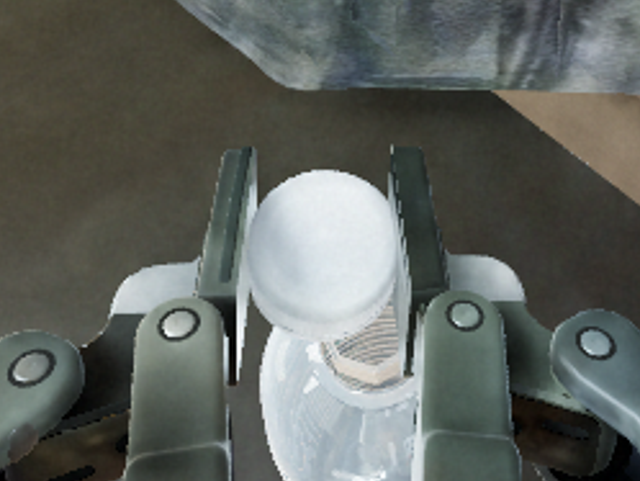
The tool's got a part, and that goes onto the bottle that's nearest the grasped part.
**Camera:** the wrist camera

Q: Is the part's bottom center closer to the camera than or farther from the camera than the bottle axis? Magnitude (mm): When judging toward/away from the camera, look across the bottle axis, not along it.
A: 2.8 mm farther
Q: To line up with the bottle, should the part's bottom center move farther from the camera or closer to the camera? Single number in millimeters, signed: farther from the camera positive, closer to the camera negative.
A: -2.8
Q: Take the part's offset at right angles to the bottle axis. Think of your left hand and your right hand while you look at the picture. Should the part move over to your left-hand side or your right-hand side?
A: It should move over to the right-hand side.
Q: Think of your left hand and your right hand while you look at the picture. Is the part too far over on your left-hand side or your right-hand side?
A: It's too far over on the left-hand side.
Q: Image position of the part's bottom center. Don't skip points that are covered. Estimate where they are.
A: (323, 263)
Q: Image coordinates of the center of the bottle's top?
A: (370, 317)
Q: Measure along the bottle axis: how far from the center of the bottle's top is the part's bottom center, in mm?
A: 29.3 mm
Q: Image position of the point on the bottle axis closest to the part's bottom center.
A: (361, 267)
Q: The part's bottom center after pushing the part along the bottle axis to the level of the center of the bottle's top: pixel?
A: (336, 313)
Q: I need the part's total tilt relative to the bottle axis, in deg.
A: 8
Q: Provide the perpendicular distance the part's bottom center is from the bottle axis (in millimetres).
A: 7.5
